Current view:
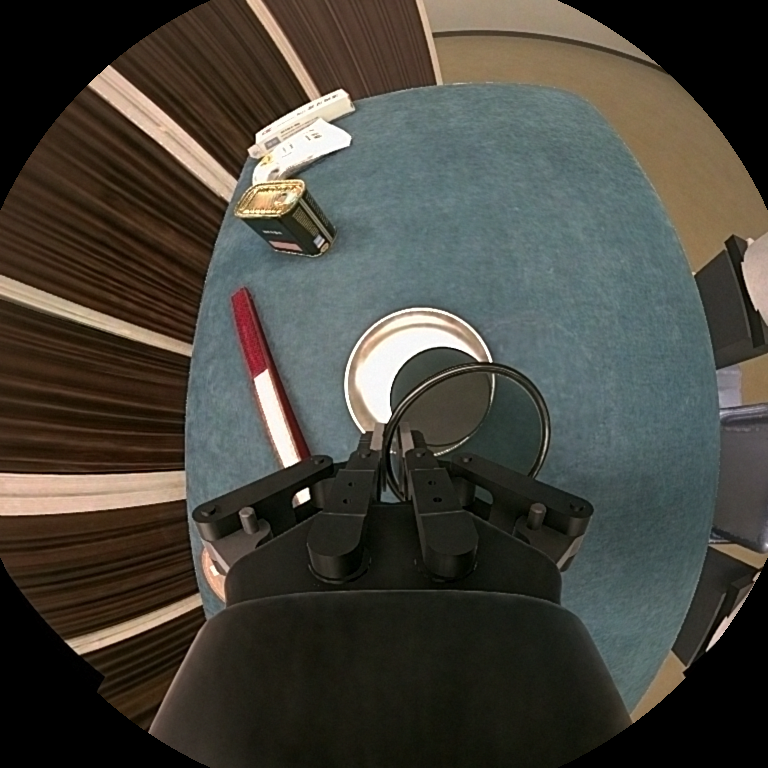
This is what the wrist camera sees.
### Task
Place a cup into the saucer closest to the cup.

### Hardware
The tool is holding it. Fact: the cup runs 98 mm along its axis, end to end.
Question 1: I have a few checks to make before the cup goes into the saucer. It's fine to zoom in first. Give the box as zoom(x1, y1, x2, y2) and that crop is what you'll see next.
zoom(260, 180, 610, 530)
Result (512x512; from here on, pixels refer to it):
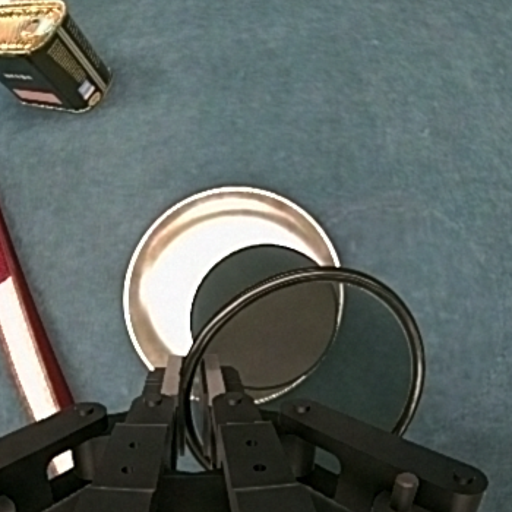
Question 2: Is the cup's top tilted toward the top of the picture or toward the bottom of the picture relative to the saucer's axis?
Down
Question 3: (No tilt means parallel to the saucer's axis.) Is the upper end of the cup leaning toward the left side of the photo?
No
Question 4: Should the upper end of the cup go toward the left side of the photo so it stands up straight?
Yes
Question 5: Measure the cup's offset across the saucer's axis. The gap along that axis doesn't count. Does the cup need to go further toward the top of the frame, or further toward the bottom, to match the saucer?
Further toward the top
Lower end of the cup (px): (264, 318)
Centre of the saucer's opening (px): (230, 292)
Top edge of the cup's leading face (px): (268, 242)
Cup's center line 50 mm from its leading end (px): (285, 351)
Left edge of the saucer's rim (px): (128, 296)
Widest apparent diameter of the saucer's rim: 213 px
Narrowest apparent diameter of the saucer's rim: 207 px
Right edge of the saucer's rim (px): (340, 287)
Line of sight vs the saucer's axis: 13 degrees
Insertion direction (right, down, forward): [0.26, 0.15, 0.95]
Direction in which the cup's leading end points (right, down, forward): [0.00, -0.25, 0.97]
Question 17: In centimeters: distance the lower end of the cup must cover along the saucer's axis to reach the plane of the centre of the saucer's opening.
Hard to tell when looking along the axis: roughly 0.5 to 3.2 cm. A side view would settle it.
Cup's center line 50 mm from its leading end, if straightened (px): (256, 307)
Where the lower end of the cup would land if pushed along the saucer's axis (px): (267, 322)
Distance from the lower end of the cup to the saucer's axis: 3.0 cm
